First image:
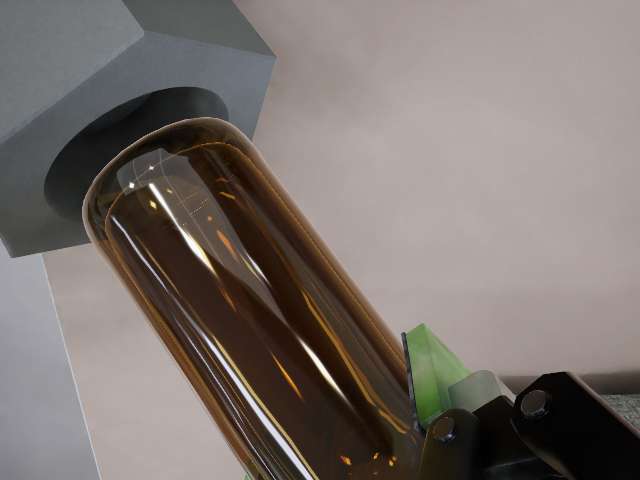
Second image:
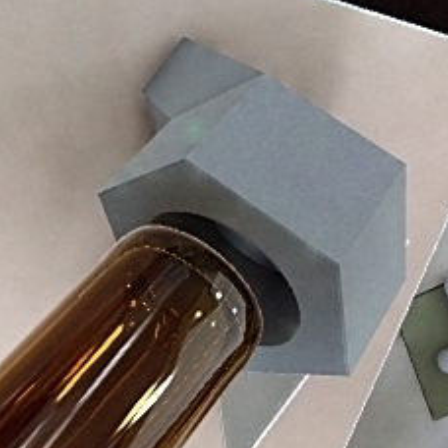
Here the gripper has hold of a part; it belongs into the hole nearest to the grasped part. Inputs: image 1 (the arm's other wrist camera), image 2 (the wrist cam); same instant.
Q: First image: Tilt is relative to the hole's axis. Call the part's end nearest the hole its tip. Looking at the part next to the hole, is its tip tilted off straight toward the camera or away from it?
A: Its tip is tilted off toward the camera.
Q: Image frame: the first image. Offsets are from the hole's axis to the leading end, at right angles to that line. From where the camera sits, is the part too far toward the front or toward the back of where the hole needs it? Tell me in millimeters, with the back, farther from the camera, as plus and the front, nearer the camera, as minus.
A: +6.0 mm
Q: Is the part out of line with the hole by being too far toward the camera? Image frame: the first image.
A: No
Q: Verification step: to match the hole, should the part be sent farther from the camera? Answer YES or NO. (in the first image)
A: NO
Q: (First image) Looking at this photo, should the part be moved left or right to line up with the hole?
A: It should be moved left.
